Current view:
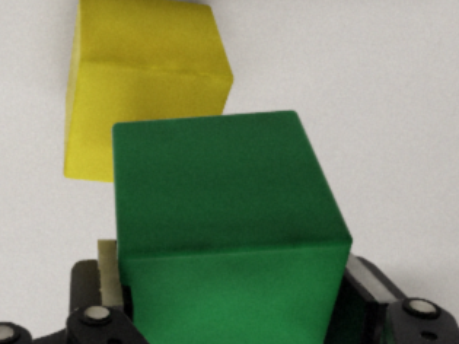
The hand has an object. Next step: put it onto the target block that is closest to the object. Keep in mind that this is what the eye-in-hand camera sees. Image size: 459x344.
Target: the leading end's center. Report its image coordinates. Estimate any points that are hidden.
[200, 183]
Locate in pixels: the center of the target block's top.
[143, 132]
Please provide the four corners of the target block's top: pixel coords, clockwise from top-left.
[80, 58], [236, 77], [195, 193], [62, 180]
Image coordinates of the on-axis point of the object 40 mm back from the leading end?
[222, 288]
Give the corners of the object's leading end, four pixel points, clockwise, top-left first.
[110, 120], [297, 106], [275, 236], [121, 247]
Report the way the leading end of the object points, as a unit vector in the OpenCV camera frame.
[-0.03, -0.69, 0.73]
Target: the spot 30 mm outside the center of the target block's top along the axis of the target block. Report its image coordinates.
[151, 193]
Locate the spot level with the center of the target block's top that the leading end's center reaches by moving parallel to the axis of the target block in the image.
[187, 122]
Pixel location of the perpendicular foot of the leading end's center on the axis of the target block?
[151, 193]
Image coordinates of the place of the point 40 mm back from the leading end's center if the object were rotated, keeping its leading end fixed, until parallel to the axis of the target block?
[222, 291]
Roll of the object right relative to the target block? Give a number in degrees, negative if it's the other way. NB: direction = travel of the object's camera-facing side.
-13.1
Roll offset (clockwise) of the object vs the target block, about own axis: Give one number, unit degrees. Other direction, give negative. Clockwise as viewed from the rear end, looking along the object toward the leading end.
-13.1
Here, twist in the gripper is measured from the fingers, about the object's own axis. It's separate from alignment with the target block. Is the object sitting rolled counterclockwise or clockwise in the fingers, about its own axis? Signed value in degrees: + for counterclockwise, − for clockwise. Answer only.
5.1
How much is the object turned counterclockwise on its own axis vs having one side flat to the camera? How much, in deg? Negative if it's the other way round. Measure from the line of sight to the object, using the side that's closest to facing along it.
-10.6
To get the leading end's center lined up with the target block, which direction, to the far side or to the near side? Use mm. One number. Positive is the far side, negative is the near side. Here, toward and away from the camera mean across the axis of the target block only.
0.7
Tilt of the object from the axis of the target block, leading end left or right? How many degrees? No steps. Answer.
Right, 0.2 deg
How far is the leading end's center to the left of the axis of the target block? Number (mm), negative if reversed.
-14.9
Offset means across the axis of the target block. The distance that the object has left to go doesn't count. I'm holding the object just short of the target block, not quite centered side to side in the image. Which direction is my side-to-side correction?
Leftward.
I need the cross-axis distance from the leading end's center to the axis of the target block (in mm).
14.9 mm
